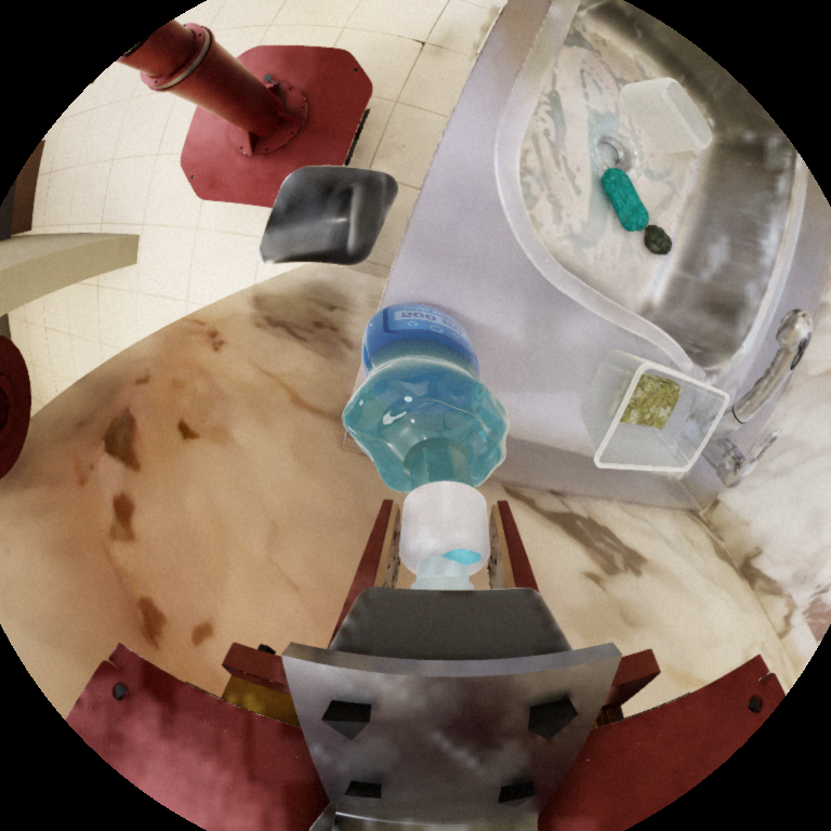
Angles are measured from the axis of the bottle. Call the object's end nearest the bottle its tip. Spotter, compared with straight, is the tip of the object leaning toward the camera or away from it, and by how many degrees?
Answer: Toward the camera, 3°
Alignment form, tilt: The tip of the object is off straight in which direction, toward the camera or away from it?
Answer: The tip is off straight by 3° toward the camera.
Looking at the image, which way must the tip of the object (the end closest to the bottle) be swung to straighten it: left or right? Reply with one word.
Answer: left
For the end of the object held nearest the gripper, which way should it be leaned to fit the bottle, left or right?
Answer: right
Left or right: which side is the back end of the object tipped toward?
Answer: Left
